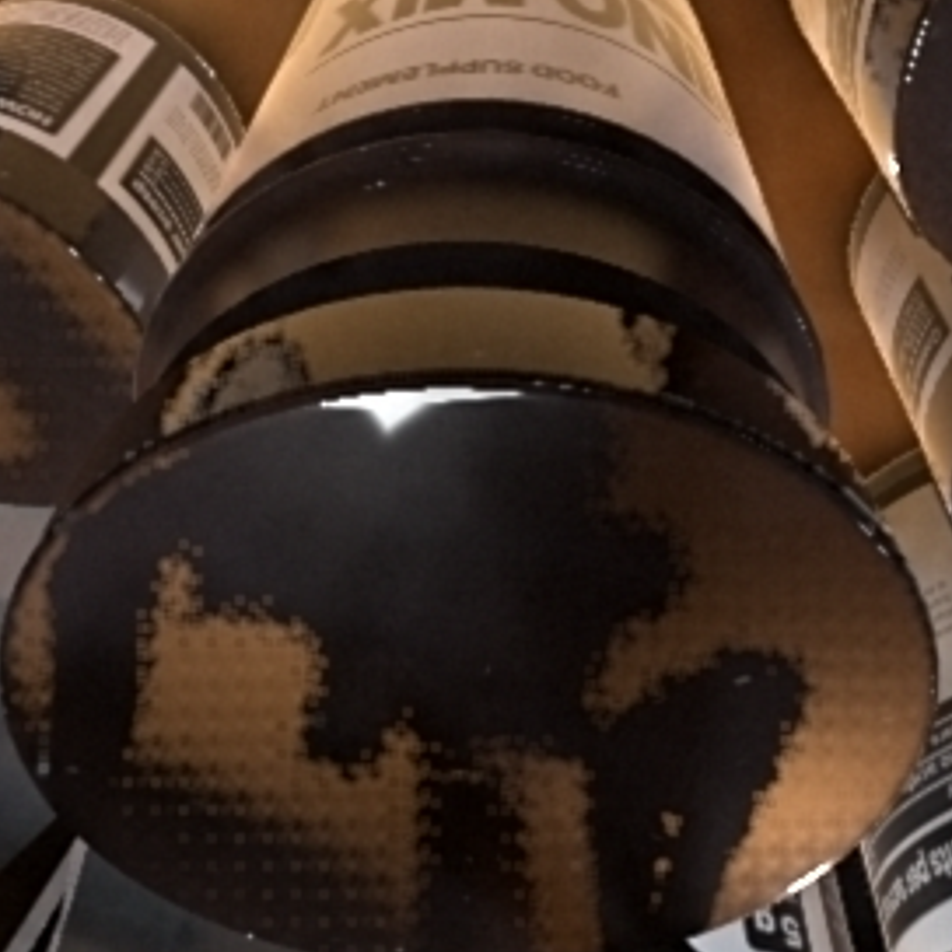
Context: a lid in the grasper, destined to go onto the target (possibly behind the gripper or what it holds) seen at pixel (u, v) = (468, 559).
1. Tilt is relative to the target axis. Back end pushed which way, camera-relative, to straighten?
Away from the camera.

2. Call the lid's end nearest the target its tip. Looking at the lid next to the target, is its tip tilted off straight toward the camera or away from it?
Its tip is tilted off away from the camera.

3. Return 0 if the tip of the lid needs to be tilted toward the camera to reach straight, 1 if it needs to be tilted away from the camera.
0

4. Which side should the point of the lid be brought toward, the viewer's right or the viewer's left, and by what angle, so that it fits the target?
The viewer's right, 2°

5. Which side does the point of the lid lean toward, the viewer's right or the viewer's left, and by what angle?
The viewer's left, 2°
